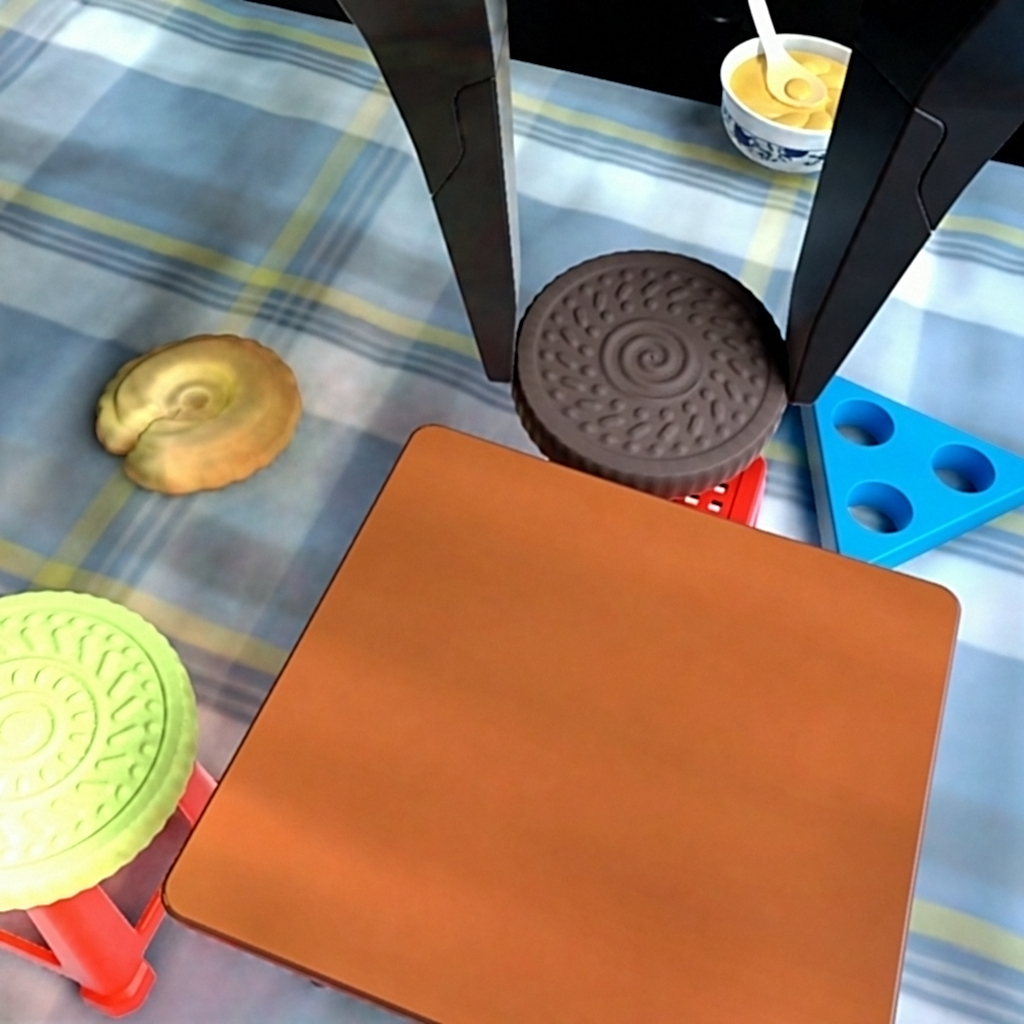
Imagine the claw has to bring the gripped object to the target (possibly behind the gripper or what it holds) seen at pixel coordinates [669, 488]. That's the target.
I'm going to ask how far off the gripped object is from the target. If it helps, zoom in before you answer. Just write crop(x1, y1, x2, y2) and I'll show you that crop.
crop(300, 100, 850, 650)
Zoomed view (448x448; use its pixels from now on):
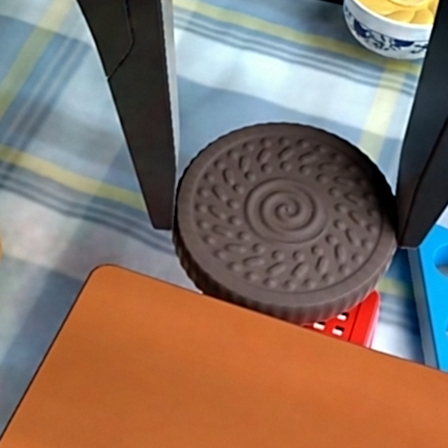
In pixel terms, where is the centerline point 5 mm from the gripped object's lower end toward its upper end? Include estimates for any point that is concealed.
[284, 218]
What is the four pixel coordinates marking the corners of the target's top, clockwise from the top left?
[253, 246], [385, 286], [353, 394], [211, 349]
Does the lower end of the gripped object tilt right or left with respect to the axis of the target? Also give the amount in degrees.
Left, 2°
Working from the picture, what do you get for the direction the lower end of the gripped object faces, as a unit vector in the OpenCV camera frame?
[-0.04, 0.44, 0.90]
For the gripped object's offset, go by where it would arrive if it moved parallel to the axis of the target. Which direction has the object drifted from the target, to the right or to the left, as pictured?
It has drifted to the left.
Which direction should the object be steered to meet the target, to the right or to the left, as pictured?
It should be steered to the right.
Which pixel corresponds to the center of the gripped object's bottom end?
[281, 231]
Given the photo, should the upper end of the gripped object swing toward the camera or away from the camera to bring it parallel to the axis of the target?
Away
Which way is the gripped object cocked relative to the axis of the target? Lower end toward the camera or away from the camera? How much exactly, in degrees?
Away, 9°
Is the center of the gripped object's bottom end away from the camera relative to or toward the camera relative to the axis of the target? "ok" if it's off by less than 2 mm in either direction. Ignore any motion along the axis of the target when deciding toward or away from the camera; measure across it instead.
Away
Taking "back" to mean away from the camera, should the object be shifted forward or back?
forward
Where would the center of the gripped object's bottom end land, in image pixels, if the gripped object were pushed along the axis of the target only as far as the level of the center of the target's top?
[276, 252]
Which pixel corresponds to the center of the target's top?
[300, 316]
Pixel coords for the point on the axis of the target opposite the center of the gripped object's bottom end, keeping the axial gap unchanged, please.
[305, 297]
